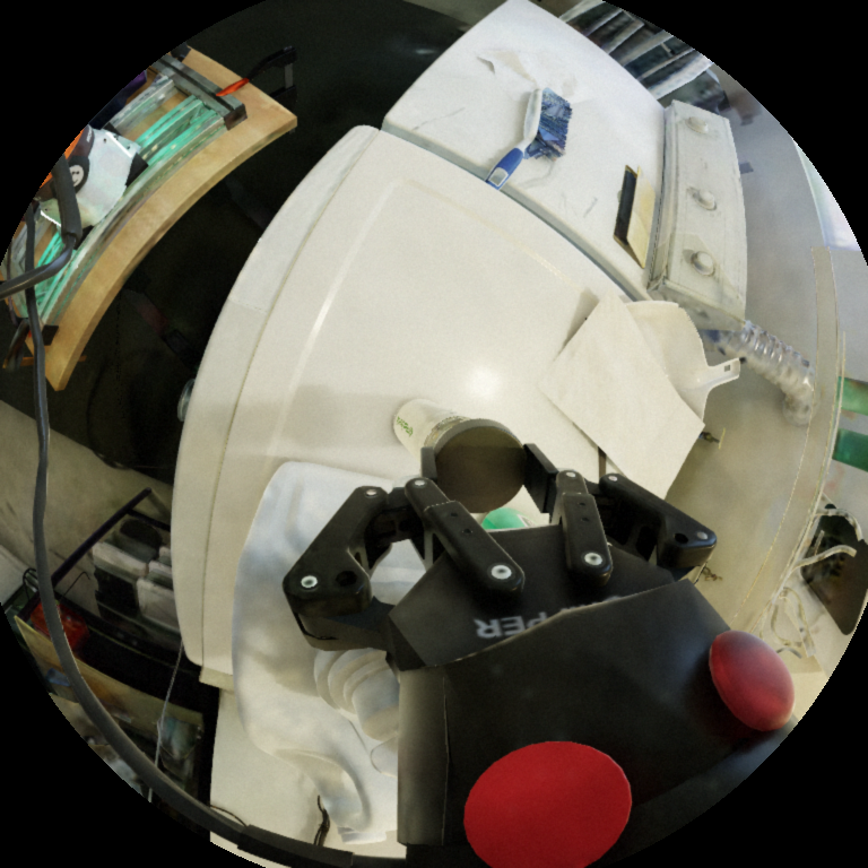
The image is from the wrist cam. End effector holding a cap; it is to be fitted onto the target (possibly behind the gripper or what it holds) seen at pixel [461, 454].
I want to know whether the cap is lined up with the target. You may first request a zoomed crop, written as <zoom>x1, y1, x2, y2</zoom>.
<zoom>390, 380, 560, 550</zoom>
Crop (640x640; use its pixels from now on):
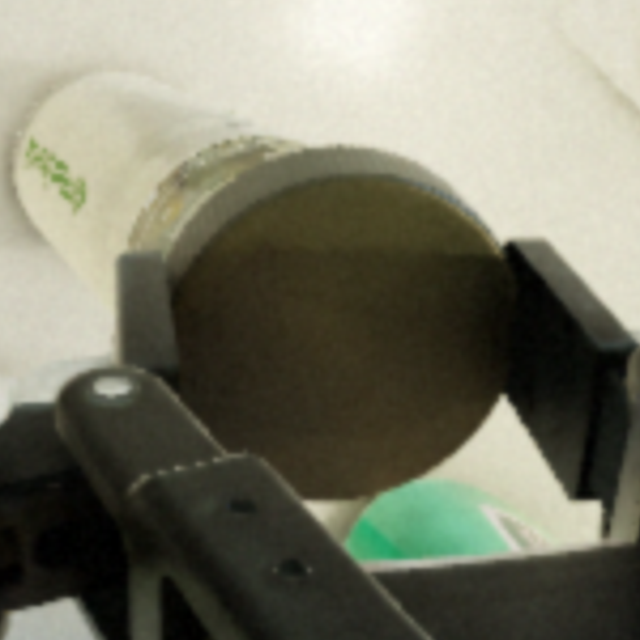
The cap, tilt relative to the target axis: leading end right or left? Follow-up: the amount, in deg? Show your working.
Leading end at (328, 311)
10 mm back along its center line: (343, 341)
If it were straight, that would be at (359, 333)
The difference has a component of 15.1 px left
At about 6.52 px/mm, that's 15.1 / 6.52 = 2.3 mm
Its rear end leans asin(2.3 / 10) = 13° that way, so its leading end points right
Answer: Right, 13°
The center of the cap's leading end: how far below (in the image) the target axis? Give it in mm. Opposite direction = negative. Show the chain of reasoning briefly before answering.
Leading end at (328, 311), target at (269, 280)
Gap along the axis ≈ 25.8 mm
Pushed straight on, it lands at (261, 264)
Its miss has a component of 16.8 px up in the image
Scale that way ≈ 5.77 px/mm
Offset = 16.8 / 5.77 = 2.9 mm
Answer: -2.9
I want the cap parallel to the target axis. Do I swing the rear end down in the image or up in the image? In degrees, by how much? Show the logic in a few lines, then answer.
Leading end at (328, 311)
10 mm back along its center line: (343, 341)
If it were straight, that would be at (359, 333)
The difference has a component of 7.1 px down in the image
At about 6.77 px/mm, that's 7.1 / 6.77 = 1.0 mm
Its rear end leans asin(1.0 / 10) = 6° that way, so its leading end points up in the image
Answer: Up, 6°
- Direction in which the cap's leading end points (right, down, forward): [-0.08, -0.33, 0.94]
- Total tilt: 15°
